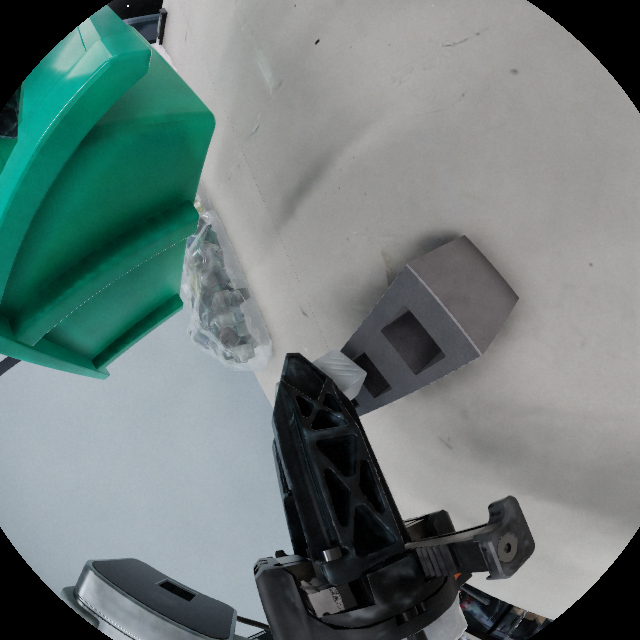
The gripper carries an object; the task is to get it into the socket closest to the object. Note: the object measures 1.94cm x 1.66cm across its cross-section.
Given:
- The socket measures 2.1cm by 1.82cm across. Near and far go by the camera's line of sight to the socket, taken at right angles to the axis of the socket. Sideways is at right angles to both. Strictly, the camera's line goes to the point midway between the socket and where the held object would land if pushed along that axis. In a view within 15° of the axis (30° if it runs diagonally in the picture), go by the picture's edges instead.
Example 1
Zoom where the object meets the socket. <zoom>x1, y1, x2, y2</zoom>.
<zoom>300, 320, 400, 420</zoom>
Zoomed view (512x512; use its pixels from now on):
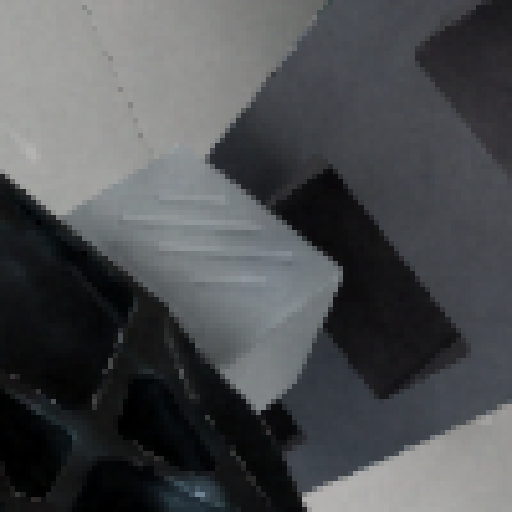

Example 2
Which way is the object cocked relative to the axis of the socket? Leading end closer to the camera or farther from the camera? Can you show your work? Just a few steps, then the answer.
If it were straight, the object would be seen about 63° from end-on
It's seen about 52° from end-on
Its tail end leans 63 - 52 = 11° closer to the camera, so its leading end points farther from the camera
Answer: farther

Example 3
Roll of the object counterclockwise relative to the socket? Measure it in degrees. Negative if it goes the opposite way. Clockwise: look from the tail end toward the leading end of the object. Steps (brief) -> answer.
Across its leading end, its midline runs from (165, 201) to (322, 329)
Matched to the socket, that would run from (176, 180) to (308, 347)
So it's rolled about 20° counterclockwise
Answer: +20

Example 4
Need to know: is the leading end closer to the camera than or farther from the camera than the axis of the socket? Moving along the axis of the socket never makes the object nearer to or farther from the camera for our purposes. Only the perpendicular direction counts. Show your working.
Leading end at (242, 263), socket at (352, 284)
Gap along the axis ≈ 4.0 mm
Pushed straight in, it lands at (273, 241)
Its miss has a component of 37.5 px farther from the camera
Scale that way ≈ 5.48 px/mm
Offset = 37.5 / 5.48 = 6.8 mm
Answer: farther

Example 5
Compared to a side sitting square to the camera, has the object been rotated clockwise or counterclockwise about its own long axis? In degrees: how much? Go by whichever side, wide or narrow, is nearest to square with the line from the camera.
counterclockwise, 23°

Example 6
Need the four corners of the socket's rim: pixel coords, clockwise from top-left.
(319, 149), (473, 351), (380, 402), (245, 225)

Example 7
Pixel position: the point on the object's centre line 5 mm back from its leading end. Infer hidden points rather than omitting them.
(205, 289)

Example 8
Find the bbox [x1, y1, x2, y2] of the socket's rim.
[245, 149, 473, 402]

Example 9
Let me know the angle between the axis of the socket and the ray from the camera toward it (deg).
60°

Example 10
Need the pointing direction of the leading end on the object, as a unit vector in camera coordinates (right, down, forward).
[0.70, -0.34, 0.62]
